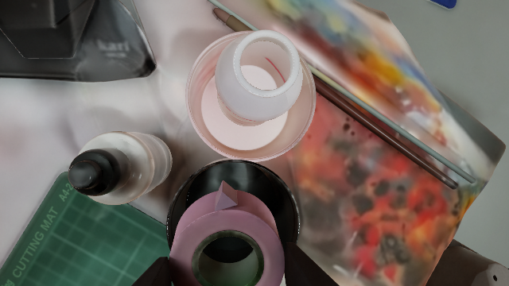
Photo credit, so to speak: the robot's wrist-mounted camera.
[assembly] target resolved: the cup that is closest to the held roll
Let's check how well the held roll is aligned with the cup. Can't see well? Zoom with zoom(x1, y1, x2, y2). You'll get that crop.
zoom(100, 26, 360, 286)
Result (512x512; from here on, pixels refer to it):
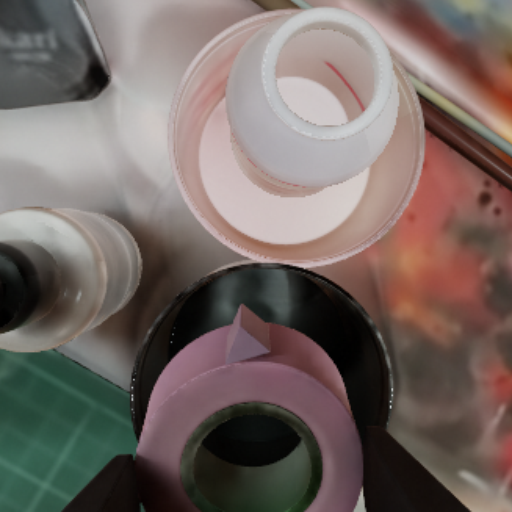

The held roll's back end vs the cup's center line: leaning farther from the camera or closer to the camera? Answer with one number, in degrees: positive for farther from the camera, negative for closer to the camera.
11

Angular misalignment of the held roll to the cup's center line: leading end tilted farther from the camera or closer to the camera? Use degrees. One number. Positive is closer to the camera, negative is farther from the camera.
11

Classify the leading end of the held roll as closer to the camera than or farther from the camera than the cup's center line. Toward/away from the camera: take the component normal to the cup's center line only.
Closer
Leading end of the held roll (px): (250, 416)
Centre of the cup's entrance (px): (264, 394)
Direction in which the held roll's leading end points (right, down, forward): [-0.09, -0.20, 0.98]
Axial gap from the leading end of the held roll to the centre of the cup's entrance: 21.2 mm
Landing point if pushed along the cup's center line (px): (249, 389)
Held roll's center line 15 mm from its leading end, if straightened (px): (251, 441)
